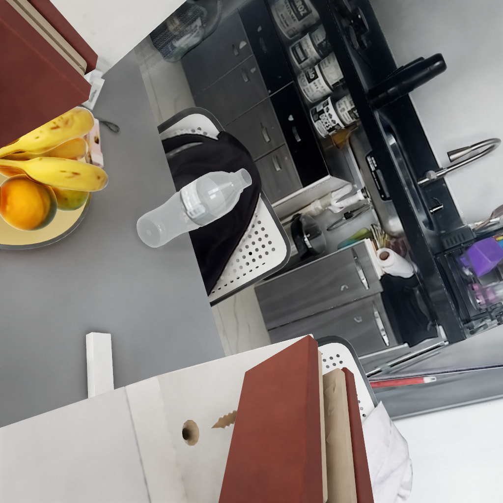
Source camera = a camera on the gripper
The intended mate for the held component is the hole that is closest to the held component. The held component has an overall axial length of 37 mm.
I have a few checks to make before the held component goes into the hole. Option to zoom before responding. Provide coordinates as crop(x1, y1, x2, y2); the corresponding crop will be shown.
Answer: crop(160, 390, 260, 490)
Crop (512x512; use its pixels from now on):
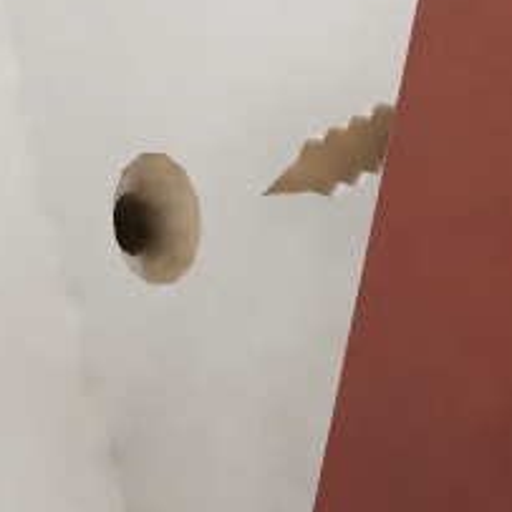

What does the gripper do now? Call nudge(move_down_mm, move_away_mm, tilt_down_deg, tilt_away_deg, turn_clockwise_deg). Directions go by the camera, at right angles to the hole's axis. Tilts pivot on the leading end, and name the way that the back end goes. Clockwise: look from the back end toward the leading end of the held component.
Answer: nudge(-0.1, 2.6, 10, -2, 0)

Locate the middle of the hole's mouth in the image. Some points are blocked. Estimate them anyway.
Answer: (157, 218)

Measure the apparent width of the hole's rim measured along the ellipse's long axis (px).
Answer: 113

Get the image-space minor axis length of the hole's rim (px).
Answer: 74

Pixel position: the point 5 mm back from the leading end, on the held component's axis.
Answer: (324, 164)

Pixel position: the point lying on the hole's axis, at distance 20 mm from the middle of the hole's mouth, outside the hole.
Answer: (413, 159)

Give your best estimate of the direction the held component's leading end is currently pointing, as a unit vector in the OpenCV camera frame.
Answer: [-0.76, 0.51, 0.40]

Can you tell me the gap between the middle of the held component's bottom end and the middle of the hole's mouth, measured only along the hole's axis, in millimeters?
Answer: 10.7

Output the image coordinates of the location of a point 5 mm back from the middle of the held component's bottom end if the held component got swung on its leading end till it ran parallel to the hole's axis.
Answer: (327, 180)

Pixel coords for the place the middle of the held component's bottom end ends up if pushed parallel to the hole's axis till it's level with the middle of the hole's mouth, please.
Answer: (128, 225)
